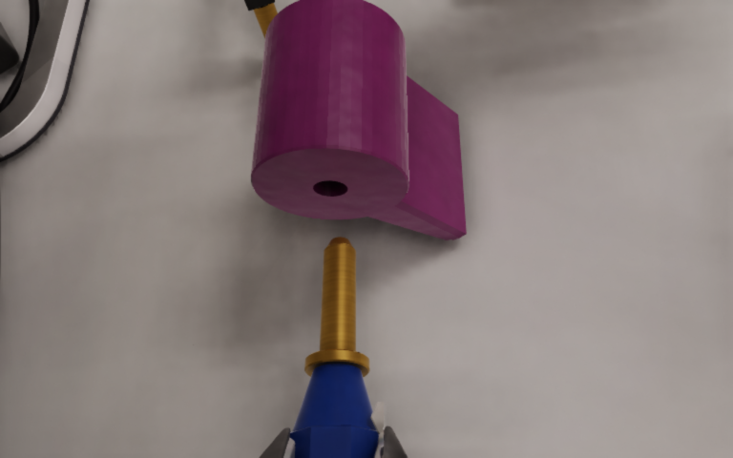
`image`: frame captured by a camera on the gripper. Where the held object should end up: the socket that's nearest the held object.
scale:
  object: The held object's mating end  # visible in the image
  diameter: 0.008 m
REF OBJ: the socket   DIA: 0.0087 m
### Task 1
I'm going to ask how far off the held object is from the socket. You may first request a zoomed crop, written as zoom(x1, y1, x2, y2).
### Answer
zoom(170, 130, 450, 410)
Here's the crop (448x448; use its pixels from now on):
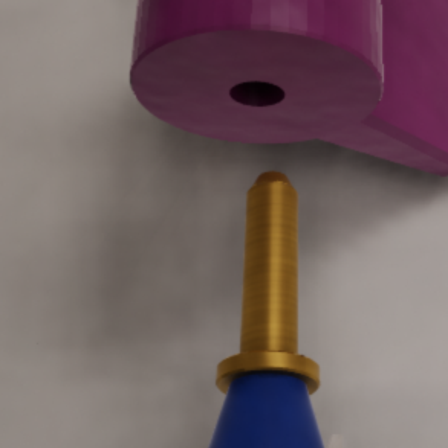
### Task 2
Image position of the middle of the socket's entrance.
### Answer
(257, 94)
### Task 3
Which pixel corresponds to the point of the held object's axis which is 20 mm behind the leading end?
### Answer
(270, 296)
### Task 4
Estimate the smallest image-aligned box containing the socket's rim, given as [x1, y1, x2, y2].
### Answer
[229, 81, 284, 106]
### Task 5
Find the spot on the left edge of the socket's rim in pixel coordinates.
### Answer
(229, 93)
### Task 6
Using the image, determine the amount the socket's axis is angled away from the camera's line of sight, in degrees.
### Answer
63
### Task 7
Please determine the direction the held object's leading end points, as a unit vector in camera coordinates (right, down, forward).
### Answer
[-0.01, -0.83, 0.55]
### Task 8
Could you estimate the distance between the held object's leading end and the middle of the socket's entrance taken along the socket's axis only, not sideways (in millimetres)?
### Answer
13
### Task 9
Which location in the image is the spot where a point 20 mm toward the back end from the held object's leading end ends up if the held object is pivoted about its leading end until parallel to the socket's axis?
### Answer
(269, 305)
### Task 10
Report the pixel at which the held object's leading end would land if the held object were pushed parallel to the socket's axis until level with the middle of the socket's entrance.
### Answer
(275, 105)
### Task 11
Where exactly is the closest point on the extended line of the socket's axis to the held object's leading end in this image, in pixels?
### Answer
(254, 168)
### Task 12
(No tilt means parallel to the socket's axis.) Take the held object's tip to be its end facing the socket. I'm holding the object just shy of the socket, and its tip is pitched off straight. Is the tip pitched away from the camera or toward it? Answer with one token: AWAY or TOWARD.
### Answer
AWAY
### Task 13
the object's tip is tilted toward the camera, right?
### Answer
no
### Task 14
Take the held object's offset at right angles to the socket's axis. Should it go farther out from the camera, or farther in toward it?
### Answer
Farther in toward the camera, 4 mm.
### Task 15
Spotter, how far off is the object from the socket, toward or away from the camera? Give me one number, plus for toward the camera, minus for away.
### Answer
-4 mm
